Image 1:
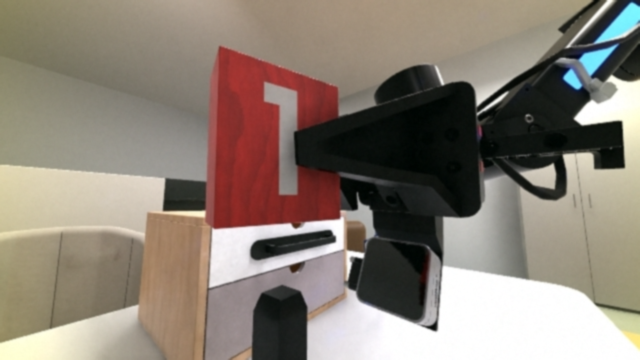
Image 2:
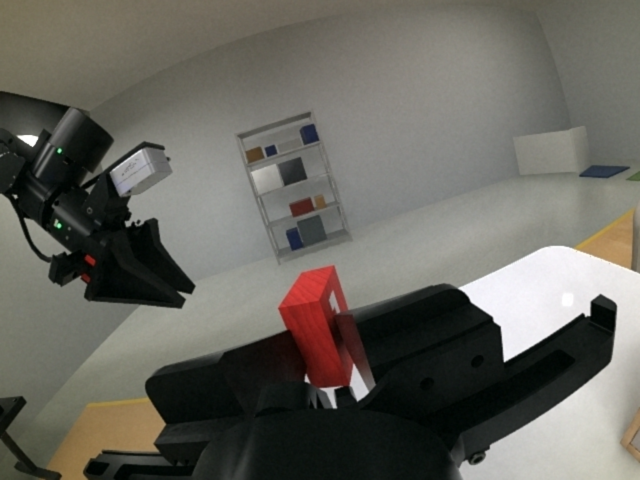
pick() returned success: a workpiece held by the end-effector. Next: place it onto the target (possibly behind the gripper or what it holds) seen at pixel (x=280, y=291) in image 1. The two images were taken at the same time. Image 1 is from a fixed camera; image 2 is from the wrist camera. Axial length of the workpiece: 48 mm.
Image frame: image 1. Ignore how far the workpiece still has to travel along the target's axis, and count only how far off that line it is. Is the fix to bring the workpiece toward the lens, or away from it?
Toward the lens, 2.0 mm.
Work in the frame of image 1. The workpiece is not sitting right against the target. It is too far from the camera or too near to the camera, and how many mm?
Too far from the camera, by 2.0 mm.
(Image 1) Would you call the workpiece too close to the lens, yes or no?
No
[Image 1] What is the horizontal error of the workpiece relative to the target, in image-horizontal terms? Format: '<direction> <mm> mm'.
left 2.0 mm
